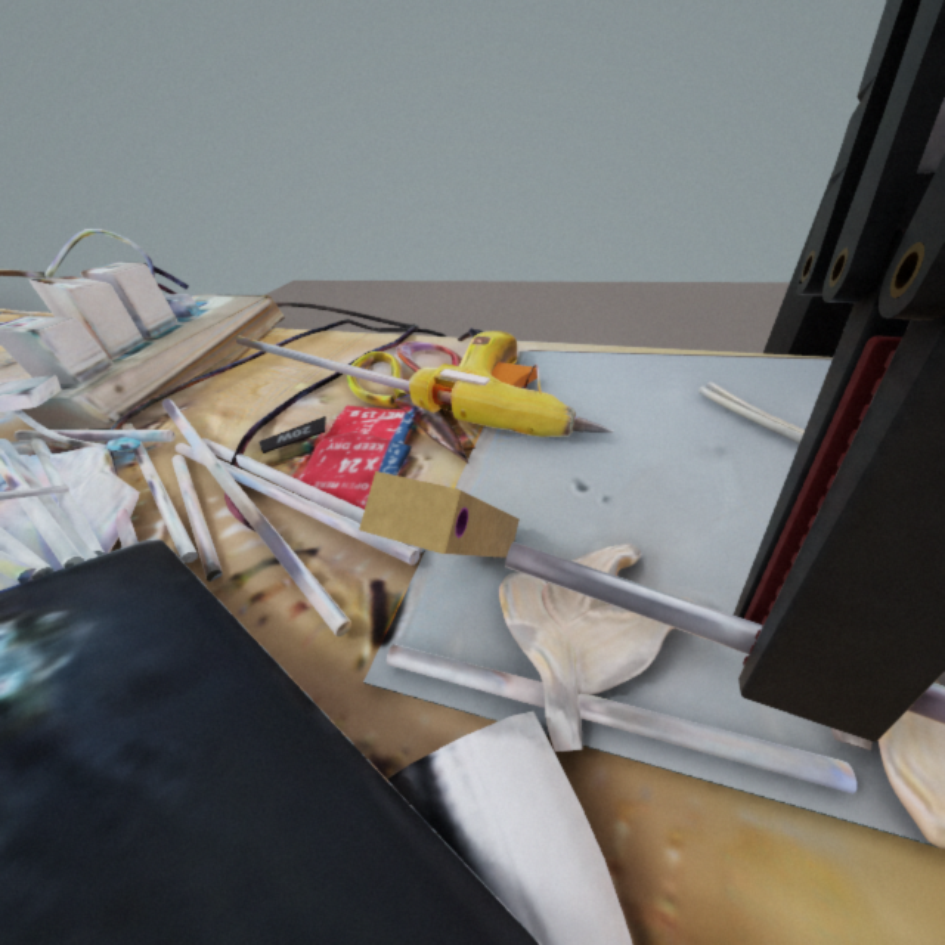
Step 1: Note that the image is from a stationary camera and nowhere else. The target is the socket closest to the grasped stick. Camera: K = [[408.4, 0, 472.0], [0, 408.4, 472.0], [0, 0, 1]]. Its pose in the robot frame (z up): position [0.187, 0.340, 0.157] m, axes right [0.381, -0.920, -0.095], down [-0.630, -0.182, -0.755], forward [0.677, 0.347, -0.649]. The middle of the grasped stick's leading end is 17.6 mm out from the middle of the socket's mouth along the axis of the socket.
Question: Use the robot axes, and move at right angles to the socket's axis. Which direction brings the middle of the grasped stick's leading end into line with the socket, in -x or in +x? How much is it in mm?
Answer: +x, 8 mm

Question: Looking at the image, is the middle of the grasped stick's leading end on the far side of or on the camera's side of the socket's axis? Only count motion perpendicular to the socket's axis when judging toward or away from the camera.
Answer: Camera's side

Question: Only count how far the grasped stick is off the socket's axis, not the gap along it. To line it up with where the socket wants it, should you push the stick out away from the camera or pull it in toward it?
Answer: Push out

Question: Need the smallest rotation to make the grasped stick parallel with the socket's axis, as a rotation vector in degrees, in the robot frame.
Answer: [-5, 0, 2]

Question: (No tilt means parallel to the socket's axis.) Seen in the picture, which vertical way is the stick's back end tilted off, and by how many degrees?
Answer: Down, 4°

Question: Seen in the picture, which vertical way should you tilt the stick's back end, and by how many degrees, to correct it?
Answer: Up, 4°

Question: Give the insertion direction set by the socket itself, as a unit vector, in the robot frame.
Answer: [0.00, 1.00, 0.00]
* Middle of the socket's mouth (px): (462, 522)
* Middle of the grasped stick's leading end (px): (509, 554)
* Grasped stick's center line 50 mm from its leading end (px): (715, 626)
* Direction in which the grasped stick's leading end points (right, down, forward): [-0.91, -0.26, 0.32]
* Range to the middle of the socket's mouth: 12.3 cm
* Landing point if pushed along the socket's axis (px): (449, 538)
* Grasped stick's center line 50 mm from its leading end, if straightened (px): (721, 610)
